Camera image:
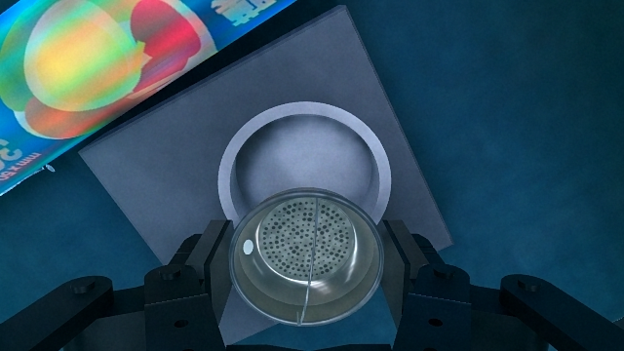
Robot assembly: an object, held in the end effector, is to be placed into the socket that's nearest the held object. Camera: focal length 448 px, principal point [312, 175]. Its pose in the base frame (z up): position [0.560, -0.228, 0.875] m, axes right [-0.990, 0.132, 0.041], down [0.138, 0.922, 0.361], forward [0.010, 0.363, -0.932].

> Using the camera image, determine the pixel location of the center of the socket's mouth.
[305, 187]

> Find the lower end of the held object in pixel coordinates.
[306, 240]

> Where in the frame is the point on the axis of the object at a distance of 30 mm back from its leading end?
[307, 292]

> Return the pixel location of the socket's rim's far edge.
[309, 252]

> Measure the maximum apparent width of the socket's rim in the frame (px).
150 px

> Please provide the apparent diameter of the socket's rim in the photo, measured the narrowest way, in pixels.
138 px

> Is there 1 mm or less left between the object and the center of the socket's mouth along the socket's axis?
No

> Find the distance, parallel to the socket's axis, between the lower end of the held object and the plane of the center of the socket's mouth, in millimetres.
18 mm

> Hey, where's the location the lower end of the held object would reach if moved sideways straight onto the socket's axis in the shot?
[306, 208]

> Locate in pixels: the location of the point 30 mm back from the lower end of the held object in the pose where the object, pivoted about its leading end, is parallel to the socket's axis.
[309, 291]

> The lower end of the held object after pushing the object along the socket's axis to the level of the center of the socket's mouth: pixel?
[304, 217]

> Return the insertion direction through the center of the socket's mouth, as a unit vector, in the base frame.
[0.00, 0.00, -1.00]

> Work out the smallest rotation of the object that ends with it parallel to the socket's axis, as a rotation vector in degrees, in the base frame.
[1, -1, 0]

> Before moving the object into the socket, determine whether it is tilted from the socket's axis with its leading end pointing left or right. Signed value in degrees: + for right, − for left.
1

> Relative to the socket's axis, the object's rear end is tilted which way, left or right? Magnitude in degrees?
Left, 1°

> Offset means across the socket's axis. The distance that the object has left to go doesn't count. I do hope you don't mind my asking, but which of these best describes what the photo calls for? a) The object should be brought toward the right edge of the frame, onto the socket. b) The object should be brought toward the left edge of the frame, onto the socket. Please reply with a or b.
a

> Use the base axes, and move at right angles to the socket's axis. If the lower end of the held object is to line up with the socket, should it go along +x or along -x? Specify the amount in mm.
-x, 2 mm

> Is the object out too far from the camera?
Yes

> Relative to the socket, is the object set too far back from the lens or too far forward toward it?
Too far back from the lens, 13 mm.

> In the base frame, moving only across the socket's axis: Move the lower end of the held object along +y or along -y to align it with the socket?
-y
